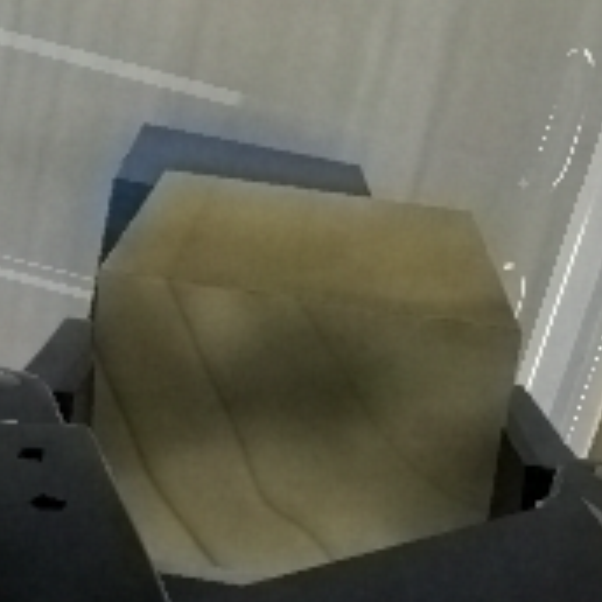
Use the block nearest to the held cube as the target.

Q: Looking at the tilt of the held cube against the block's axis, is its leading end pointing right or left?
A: right
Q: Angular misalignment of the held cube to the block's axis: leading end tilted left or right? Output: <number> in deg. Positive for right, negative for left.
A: 4
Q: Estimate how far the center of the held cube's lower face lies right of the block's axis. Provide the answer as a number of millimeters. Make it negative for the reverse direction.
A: 13.4
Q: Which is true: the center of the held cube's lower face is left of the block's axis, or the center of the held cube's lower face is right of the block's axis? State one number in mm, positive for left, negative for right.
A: -13.4
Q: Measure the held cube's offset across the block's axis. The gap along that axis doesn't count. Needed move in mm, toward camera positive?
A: -10.0 mm
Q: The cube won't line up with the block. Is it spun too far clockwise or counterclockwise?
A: It's spun 4° too far counterclockwise.
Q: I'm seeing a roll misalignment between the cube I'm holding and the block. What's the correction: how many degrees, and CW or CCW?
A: 4° CW
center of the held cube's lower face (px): [297, 339]
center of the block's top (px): [222, 331]
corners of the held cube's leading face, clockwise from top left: [165, 168], [474, 210], [426, 504], [134, 458]
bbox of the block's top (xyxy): [67, 176, 386, 480]
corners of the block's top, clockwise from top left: [112, 176], [386, 229], [328, 480], [67, 429]
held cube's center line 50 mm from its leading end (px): [280, 497]
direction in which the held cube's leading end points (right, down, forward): [0.10, -0.18, 0.98]
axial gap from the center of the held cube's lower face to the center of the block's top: 26.3 mm
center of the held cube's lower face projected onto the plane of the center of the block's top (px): [294, 284]
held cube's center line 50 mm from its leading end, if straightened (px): [309, 501]
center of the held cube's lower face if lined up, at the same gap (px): [216, 392]
